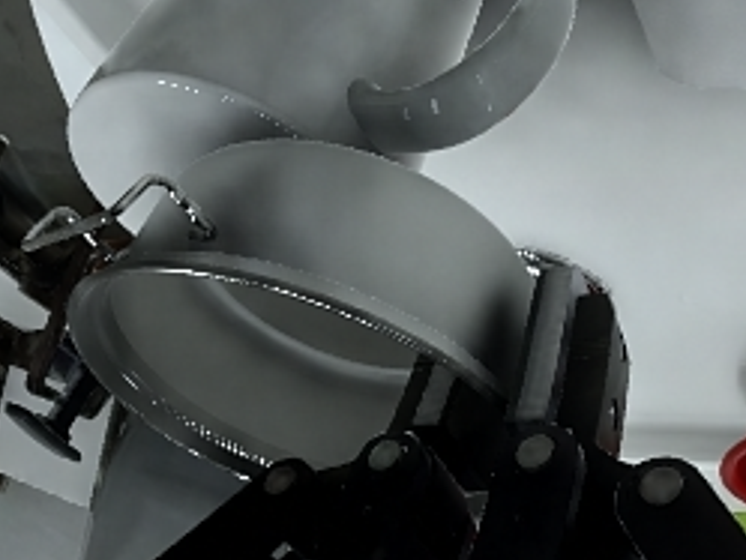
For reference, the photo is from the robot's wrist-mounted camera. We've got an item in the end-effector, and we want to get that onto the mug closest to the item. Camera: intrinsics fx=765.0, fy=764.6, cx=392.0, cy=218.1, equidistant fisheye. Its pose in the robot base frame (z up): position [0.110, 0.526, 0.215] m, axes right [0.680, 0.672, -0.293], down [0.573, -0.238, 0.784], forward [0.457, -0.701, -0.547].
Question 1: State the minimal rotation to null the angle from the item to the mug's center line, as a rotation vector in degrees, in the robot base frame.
[4, 3, 0]
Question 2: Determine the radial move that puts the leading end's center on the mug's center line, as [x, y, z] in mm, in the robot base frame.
[-28.8, -17.9, 0.0]
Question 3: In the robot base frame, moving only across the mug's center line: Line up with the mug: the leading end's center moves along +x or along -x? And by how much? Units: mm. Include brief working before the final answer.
Move right ≈ -33.7 mm, along [0.91, 0.42, 0.00]
Move to the far side ≈ 4.0 mm, along [0.42, -0.91, 0.00]
x: -33.7 × 0.91 + 4.0 × 0.42 = -29.0 mm
Answer: 29.0 mm -x
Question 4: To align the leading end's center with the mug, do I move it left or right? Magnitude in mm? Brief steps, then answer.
Leading end at [349, 275], mug at [217, 208]
Gap along the axis ≈ 3.6 mm
Pushed straight on, it lands at [354, 262]
Its miss has a component of 147.0 px right
Scale that way ≈ 4.37 px/mm
Offset = 147.0 / 4.37 = 33.6 mm
Answer: 33.6 mm left
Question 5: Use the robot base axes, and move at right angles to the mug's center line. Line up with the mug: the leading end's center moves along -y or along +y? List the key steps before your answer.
Move right ≈ -33.7 mm, along [0.91, 0.42, 0.00]
Move to the far side ≈ 4.0 mm, along [0.42, -0.91, 0.00]
y: -33.7 × 0.42 + 4.0 × -0.91 = -17.8 mm
Answer: -y
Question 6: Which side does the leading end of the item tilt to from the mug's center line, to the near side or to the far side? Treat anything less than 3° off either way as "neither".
far side
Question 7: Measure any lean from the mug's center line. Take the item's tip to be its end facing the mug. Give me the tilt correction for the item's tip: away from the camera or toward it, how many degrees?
Toward the camera, 5°
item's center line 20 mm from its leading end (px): [320, 348]
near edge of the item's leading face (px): [419, 166]
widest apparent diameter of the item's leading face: 376 px
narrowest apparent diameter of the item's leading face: 212 px
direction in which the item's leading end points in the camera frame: [0.27, -0.74, 0.62]
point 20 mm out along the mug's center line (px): [180, 279]
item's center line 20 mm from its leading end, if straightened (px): [319, 351]
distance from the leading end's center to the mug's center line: 33.9 mm
